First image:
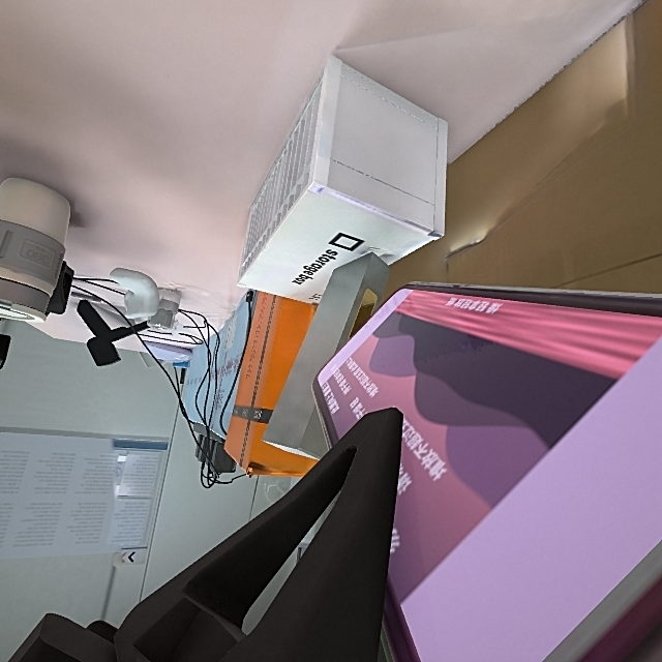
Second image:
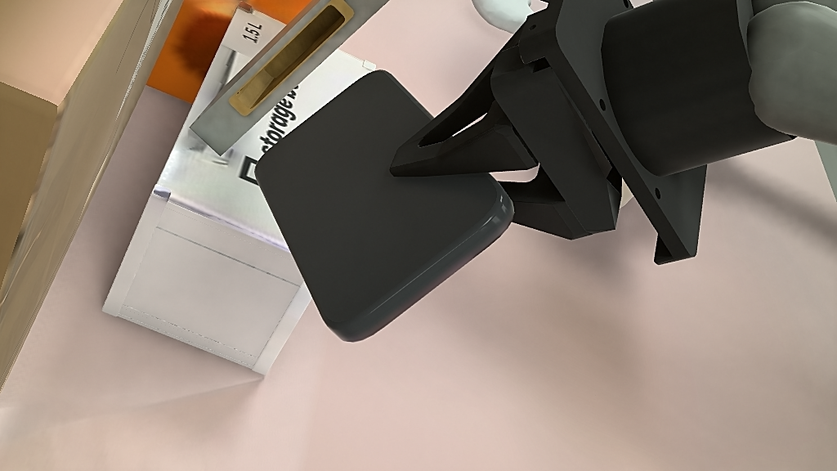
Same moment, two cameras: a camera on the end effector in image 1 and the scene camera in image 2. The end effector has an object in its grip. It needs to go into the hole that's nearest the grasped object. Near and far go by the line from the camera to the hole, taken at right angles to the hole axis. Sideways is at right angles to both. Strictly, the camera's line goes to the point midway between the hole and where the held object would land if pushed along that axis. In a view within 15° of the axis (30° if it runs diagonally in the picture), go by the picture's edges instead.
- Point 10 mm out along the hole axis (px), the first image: (363, 342)

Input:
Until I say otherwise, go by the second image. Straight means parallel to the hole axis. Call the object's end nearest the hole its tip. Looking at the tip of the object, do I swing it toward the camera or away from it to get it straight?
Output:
Toward

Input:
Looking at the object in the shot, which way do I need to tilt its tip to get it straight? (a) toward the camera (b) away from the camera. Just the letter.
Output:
a
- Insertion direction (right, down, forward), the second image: [0.24, -0.55, 0.80]
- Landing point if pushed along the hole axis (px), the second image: (346, 78)

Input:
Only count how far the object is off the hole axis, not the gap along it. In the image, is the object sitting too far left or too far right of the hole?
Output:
Right
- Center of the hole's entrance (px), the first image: (353, 343)
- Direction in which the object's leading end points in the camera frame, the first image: [-0.14, -0.16, 0.98]

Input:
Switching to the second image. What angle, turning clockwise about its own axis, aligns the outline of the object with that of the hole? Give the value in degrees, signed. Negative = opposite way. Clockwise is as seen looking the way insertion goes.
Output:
-12

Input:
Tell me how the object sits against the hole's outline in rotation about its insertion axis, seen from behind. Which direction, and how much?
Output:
Clockwise, 12 degrees

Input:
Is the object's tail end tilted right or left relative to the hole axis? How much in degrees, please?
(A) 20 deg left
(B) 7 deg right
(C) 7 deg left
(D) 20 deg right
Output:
D

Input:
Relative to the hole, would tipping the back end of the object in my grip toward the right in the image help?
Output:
No
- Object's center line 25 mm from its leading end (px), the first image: (373, 345)
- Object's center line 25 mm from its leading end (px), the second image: (331, 137)
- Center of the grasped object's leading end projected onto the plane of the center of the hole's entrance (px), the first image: (318, 344)
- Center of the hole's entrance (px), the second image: (288, 59)
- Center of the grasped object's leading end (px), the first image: (361, 336)
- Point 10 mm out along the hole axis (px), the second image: (282, 67)
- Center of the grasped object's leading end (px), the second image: (319, 119)
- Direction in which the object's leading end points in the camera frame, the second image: [-0.30, -0.41, 0.86]
